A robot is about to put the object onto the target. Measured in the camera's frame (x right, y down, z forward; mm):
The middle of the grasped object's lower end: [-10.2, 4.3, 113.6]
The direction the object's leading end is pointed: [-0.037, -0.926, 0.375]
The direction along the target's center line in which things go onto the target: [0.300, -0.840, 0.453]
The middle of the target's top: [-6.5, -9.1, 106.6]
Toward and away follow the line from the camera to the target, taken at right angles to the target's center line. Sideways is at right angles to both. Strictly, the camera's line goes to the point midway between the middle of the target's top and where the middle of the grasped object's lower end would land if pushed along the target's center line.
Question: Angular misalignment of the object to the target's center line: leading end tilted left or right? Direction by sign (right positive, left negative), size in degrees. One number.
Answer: -20
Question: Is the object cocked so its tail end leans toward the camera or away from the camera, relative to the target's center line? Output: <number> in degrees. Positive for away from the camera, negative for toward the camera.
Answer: 1
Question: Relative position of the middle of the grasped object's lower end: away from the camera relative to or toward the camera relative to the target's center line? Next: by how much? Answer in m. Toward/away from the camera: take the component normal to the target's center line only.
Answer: Away, 0.0124 m
